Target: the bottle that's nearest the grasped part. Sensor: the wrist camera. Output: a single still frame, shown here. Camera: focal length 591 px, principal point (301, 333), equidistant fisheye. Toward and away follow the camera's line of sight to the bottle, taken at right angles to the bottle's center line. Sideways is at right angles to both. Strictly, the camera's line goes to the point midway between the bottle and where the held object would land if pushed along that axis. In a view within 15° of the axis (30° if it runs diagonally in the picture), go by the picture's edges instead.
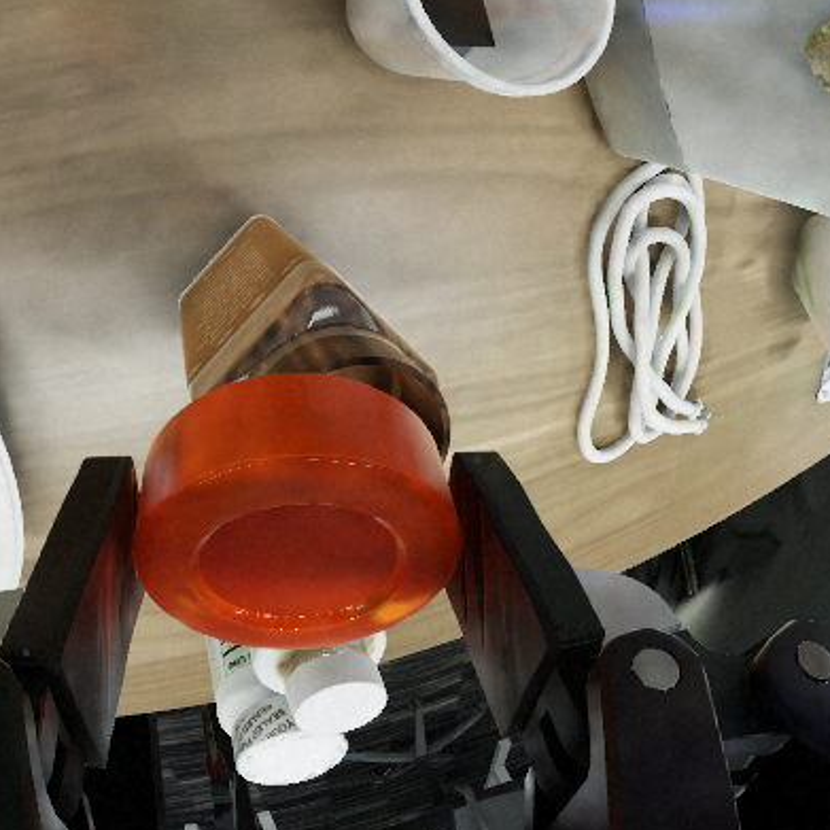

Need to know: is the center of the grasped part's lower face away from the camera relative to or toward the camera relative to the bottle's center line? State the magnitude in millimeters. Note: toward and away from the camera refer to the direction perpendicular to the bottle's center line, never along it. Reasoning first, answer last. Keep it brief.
Leading end at (293, 493), bottle at (356, 454)
Gap along the axis ≈ 14.3 mm
Pushed straight on, it lands at (275, 445)
Its miss has a component of 43.7 px toward the camera
Scale that way ≈ 4.76 px/mm
Offset = 43.7 / 4.76 = 9.2 mm
Answer: toward, 9.2 mm
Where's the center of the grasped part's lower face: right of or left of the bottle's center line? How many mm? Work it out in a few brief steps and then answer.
Leading end at (293, 493), bottle at (356, 454)
Gap along the axis ≈ 14.3 mm
Pushed straight on, it lands at (275, 445)
Its miss has a component of 68.4 px left
Scale that way ≈ 5.8 px/mm
Offset = 68.4 / 5.8 = 11.8 mm
Answer: left, 11.8 mm
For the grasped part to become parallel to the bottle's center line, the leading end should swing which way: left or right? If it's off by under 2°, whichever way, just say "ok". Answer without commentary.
left
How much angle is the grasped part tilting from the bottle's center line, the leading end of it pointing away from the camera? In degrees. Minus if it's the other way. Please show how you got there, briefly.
Leading end at (293, 493)
10 mm back along its center line: (297, 545)
If it were straight, that would be at (309, 534)
The difference has a component of 6.5 px away from the camera
At about 5.46 px/mm, that's 6.5 / 5.46 = 1.2 mm
Its rear end leans asin(1.2 / 10) = 7° that way, so its leading end points toward the camera
Answer: -7
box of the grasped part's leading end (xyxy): [143, 370, 439, 578]
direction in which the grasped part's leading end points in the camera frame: [-0.06, -0.52, 0.85]
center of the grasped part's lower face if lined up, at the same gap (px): (383, 500)
